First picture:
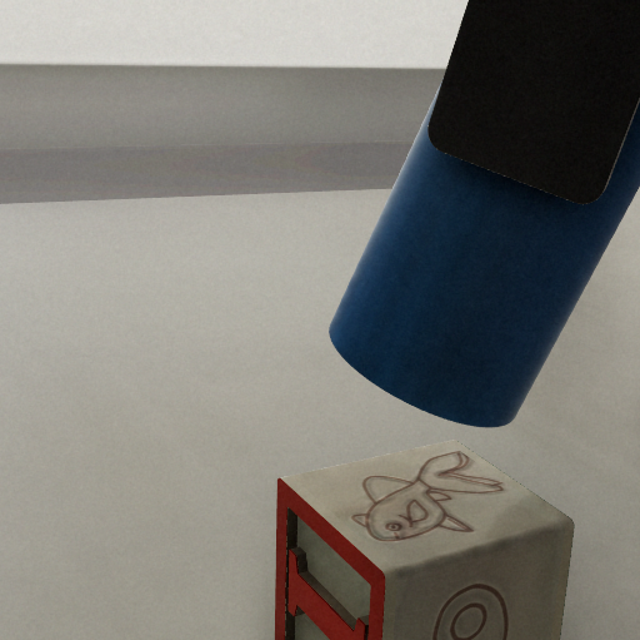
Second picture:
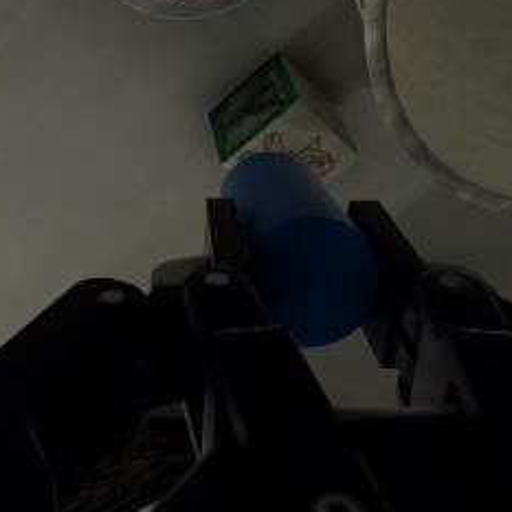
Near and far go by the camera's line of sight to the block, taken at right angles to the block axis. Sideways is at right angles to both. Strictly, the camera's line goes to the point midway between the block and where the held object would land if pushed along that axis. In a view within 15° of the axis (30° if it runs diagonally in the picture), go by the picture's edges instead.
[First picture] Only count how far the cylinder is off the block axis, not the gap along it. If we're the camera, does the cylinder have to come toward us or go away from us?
toward us
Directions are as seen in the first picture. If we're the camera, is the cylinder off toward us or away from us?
away from us
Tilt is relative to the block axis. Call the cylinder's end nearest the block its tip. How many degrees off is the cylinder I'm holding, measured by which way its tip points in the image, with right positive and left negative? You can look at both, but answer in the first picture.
-22°
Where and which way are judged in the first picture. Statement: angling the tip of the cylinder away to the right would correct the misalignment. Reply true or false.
true
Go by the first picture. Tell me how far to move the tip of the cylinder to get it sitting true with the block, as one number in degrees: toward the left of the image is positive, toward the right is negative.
-22°
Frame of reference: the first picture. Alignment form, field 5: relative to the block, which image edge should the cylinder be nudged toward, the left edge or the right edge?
Right edge
